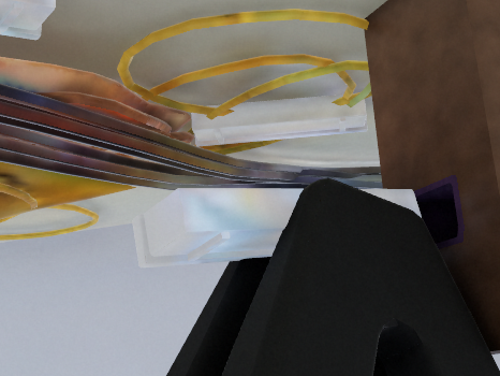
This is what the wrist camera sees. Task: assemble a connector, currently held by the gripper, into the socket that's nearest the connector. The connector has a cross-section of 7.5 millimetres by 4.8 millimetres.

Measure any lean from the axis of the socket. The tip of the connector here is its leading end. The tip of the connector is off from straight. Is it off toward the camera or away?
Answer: away
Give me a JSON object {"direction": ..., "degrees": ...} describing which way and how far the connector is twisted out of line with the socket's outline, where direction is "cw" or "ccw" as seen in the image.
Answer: {"direction": "ccw", "degrees": 9.0}
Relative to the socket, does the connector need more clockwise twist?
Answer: Yes.
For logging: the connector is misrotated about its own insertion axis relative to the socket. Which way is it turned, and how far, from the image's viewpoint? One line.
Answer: counterclockwise 9.0 degrees
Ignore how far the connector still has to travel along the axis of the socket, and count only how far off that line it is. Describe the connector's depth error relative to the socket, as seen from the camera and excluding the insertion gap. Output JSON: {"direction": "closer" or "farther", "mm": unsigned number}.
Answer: {"direction": "farther", "mm": 4.5}
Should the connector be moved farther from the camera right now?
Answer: No
